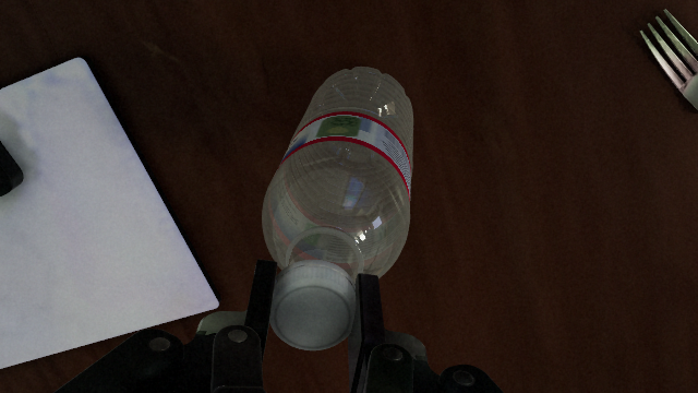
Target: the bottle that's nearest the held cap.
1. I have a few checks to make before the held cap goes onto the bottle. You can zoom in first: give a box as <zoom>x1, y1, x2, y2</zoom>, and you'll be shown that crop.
<zoom>220, 170, 410, 360</zoom>
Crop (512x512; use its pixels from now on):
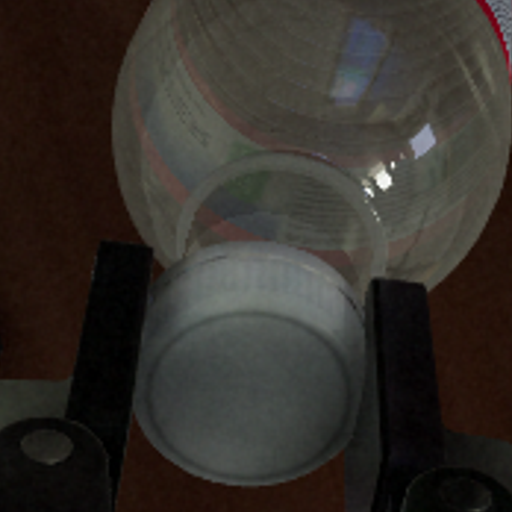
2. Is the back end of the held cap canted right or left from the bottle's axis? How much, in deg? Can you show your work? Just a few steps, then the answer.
Leading end at (251, 339)
10 mm back along its center line: (249, 388)
If it were straight, that would be at (238, 388)
The difference has a component of 10.6 px right
At about 8.53 px/mm, that's 10.6 / 8.53 = 1.2 mm
Its back end leans asin(1.2 / 10) = 7° that way, so its leading end points left
So: 7 degrees right
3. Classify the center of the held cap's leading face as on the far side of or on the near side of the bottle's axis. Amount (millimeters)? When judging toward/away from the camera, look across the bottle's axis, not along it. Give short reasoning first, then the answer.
Leading end at (251, 339), bottle at (269, 292)
Gap along the axis ≈ 16.8 mm
Pushed straight on, it lands at (270, 266)
Its miss has a component of 26.1 px to the near side
Scale that way ≈ 6.36 px/mm
Offset = 26.1 / 6.36 = 4.1 mm
So: 4.1 mm to the near side
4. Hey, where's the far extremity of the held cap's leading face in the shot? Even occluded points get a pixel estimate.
(227, 432)
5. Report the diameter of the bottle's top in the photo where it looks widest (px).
186
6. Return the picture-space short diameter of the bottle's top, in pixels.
155
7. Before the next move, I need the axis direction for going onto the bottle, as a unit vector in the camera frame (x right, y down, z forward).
[0.10, -0.43, 0.90]
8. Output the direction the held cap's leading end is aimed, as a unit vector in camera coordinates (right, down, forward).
[-0.03, -0.43, 0.90]
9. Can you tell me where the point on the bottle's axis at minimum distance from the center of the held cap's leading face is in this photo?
(250, 367)
